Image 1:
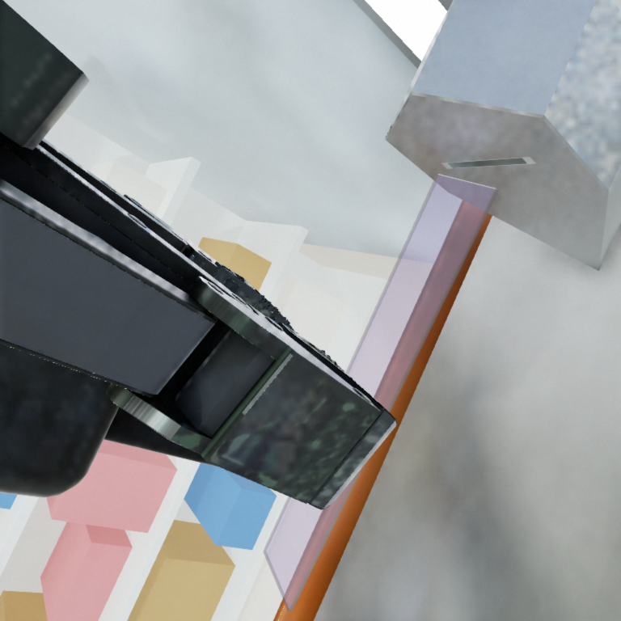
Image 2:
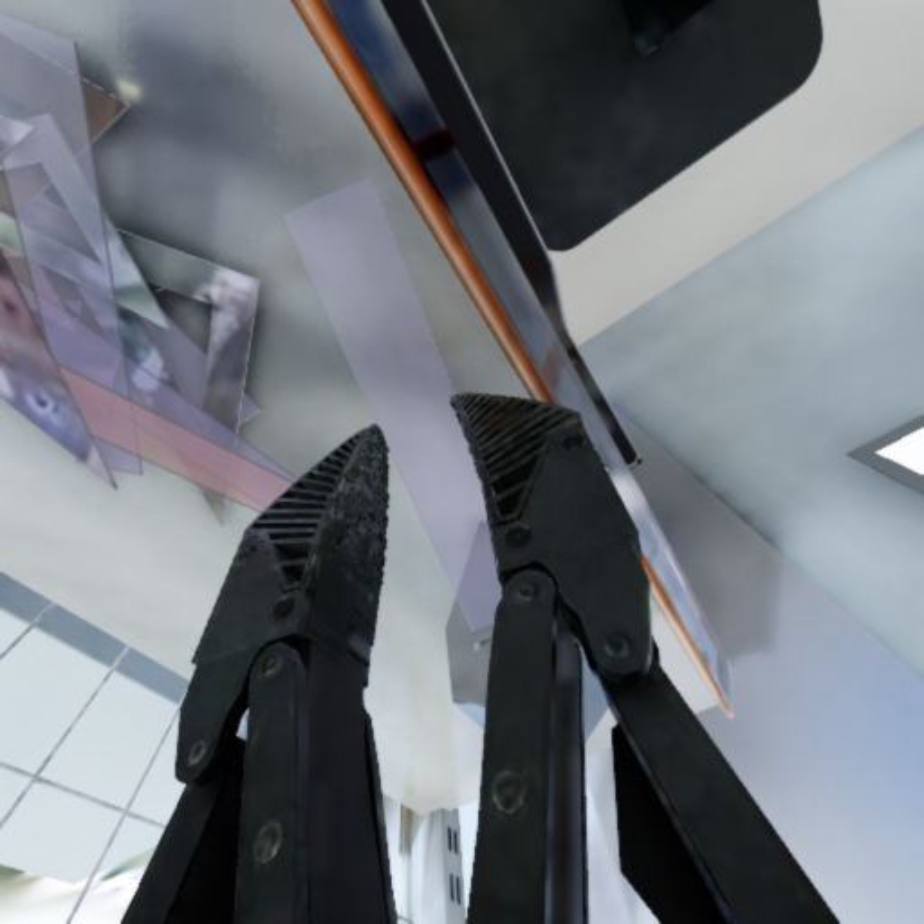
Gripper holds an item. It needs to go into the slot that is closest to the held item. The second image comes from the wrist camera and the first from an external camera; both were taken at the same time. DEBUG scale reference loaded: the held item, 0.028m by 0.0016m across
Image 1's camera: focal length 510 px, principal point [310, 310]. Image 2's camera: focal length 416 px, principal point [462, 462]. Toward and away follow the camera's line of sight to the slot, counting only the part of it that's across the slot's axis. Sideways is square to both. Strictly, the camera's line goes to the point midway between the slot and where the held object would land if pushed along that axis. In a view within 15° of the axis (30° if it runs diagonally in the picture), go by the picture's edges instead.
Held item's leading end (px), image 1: [465, 181]
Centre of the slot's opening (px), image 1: [484, 163]
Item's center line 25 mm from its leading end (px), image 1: [431, 254]
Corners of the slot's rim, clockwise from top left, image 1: [447, 163], [521, 157], [527, 163], [452, 168]
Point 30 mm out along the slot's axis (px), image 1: [444, 249]
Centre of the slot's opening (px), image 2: [509, 629]
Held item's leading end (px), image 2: [505, 620]
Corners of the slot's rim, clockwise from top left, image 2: [479, 641], [538, 609], [541, 615], [480, 648]
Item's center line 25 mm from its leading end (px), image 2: [484, 571]
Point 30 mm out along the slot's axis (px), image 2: [472, 586]
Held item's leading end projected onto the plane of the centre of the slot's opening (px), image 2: [514, 630]
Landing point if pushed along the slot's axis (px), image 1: [475, 160]
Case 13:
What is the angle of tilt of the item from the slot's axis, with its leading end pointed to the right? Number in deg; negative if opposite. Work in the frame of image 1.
1
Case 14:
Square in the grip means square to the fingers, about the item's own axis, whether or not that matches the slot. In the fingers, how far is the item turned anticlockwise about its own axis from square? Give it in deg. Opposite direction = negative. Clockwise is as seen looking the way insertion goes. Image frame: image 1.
6
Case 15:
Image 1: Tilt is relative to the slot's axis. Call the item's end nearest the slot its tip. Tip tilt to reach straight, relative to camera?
16° away from the camera.
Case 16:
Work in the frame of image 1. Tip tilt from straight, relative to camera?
16° toward the camera.
